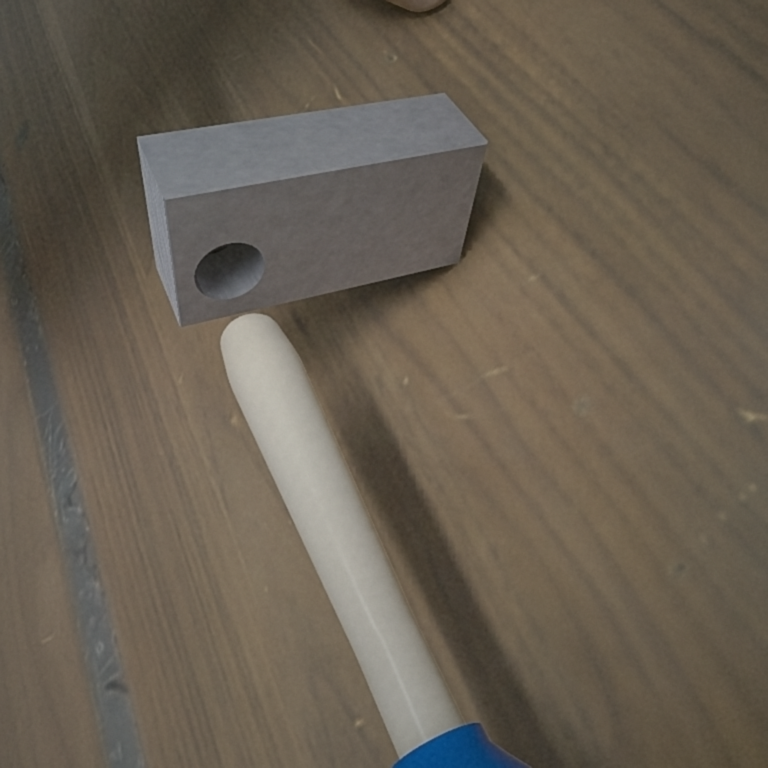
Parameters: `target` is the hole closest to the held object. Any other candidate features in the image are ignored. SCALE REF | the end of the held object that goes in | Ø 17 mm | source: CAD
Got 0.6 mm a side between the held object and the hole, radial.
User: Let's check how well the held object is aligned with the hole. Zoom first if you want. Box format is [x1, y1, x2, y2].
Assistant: [120, 150, 480, 510]
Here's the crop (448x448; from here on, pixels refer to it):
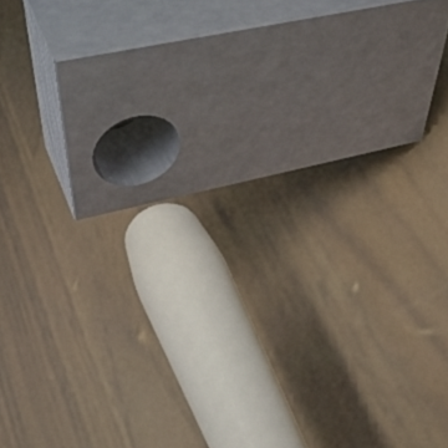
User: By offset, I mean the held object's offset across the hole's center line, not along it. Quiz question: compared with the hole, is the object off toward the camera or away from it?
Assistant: Away from it
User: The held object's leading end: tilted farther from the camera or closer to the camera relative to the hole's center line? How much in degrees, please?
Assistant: 1° farther
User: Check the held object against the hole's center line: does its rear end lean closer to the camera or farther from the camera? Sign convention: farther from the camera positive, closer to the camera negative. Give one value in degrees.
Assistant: -1
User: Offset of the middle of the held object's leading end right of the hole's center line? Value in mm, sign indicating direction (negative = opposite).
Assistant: -2.4
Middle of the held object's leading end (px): (157, 224)
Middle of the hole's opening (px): (137, 151)
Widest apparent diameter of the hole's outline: 91 px
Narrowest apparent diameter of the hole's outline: 66 px
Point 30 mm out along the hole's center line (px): (187, 256)
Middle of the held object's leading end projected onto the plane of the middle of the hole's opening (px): (130, 165)
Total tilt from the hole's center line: 1°
